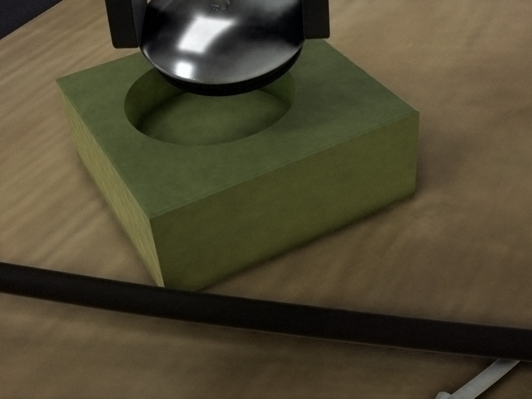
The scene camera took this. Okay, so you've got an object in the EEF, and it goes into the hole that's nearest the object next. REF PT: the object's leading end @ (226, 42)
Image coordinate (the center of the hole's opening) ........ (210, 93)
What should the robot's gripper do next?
Tilt the object's top 12° away from the camera, pivoting on its lower end. Move the object 7.1 mm left and 5.2 mm away from the camera. Then guide it straight in.
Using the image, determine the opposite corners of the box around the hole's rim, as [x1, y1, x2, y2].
[124, 50, 296, 145]
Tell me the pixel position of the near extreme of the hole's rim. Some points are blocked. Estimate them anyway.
(215, 144)
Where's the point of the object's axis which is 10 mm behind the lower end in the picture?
(222, 15)
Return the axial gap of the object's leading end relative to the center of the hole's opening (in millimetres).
20.4
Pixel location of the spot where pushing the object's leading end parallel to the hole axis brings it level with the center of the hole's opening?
(233, 99)
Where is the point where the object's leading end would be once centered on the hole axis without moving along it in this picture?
(202, 36)
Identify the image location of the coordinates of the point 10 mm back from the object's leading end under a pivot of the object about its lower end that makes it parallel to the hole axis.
(222, 11)
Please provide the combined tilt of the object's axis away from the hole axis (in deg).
12
